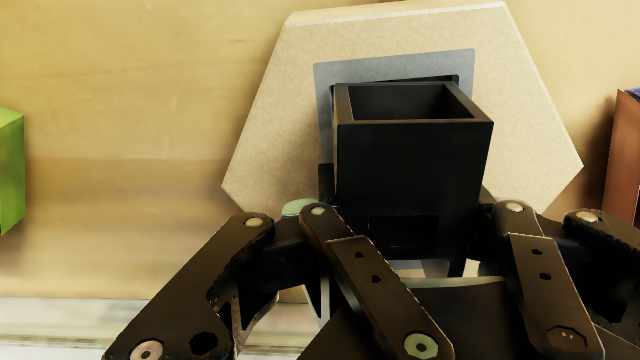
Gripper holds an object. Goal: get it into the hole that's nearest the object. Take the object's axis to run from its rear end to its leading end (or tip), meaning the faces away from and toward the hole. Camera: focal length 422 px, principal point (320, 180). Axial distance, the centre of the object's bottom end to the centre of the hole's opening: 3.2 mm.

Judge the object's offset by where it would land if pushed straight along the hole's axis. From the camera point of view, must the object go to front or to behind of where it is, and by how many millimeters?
To behind, 2.5 mm
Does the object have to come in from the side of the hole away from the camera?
No
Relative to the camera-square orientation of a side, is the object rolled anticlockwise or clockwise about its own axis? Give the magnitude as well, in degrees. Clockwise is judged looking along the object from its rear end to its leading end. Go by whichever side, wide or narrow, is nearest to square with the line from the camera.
18.3 degrees clockwise
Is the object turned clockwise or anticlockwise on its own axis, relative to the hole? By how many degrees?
5.3 degrees clockwise
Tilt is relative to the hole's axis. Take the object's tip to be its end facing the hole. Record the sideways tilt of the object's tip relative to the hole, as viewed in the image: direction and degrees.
Left, 4.1°
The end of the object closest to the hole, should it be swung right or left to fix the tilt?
It should be swung right.
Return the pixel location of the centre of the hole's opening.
(394, 177)
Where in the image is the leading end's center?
(386, 177)
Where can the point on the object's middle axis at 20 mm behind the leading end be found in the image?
(394, 202)
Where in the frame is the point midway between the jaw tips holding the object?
(387, 182)
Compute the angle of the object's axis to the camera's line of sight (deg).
29.9
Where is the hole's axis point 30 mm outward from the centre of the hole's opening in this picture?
(401, 218)
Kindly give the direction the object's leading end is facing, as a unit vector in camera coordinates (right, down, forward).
[-0.01, -0.48, 0.88]
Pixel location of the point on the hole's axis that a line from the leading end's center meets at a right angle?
(395, 181)
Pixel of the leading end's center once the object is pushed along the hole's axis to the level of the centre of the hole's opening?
(386, 173)
